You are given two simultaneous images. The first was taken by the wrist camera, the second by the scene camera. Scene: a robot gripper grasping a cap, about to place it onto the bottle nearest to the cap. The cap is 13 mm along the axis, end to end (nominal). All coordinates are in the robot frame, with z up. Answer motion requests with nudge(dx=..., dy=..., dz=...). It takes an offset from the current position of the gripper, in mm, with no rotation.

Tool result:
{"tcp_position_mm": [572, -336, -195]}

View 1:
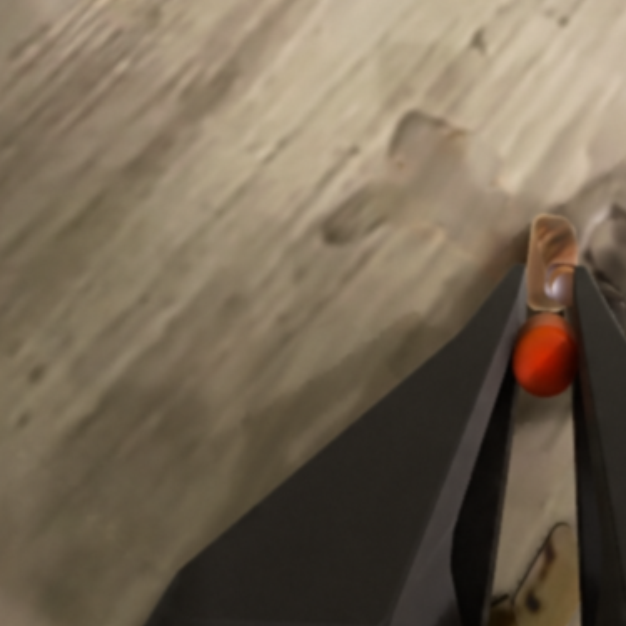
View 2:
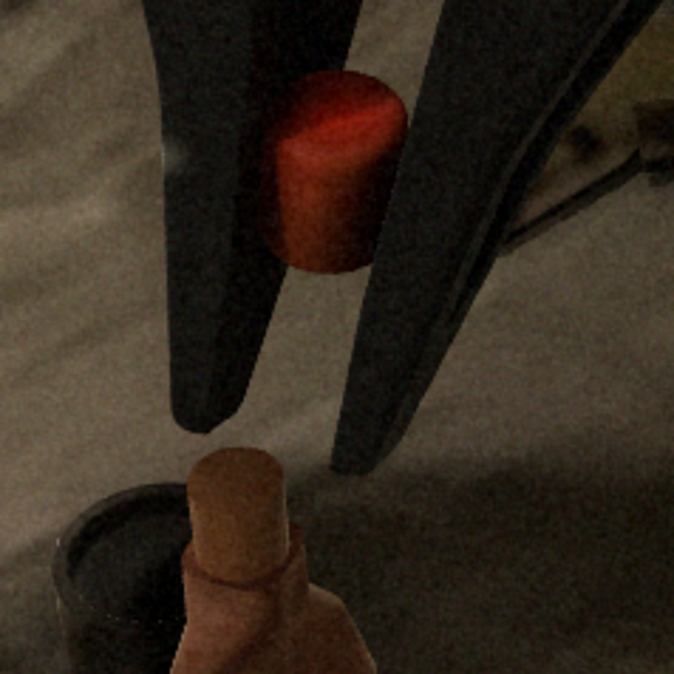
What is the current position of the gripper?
[572, -336, -195]
